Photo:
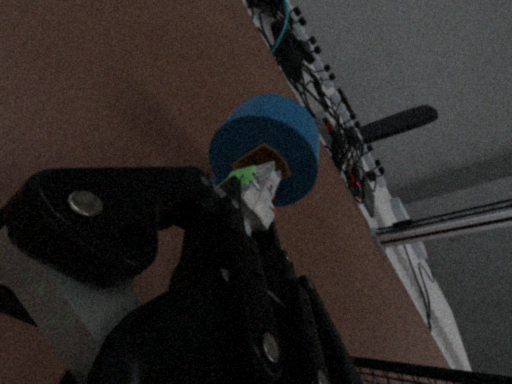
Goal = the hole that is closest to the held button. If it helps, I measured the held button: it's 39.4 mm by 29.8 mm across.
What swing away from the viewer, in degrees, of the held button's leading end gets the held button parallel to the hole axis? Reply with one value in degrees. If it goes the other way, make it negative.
6
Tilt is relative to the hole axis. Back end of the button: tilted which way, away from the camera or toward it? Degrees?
Away from the camera, 6°
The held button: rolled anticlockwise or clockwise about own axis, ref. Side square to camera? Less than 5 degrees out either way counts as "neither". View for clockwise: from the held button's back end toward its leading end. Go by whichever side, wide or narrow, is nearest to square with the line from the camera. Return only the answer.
Clockwise
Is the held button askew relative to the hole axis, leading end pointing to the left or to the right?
Right
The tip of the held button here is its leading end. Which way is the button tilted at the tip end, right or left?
Right
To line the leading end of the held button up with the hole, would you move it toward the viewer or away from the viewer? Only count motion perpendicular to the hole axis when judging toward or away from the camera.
Away
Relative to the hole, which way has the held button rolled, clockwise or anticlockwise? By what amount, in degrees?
9 degrees clockwise
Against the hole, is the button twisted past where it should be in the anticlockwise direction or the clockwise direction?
clockwise
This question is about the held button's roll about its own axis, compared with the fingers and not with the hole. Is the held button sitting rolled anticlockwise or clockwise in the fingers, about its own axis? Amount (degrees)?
7 degrees clockwise
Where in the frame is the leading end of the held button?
(260, 170)
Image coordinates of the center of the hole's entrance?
(260, 169)
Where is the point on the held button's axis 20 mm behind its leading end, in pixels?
(250, 187)
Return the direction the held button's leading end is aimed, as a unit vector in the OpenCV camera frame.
[0.36, -0.70, 0.61]
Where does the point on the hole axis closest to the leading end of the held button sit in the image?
(257, 176)
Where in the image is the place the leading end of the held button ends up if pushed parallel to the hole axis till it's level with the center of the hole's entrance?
(262, 164)
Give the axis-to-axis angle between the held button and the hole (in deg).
8
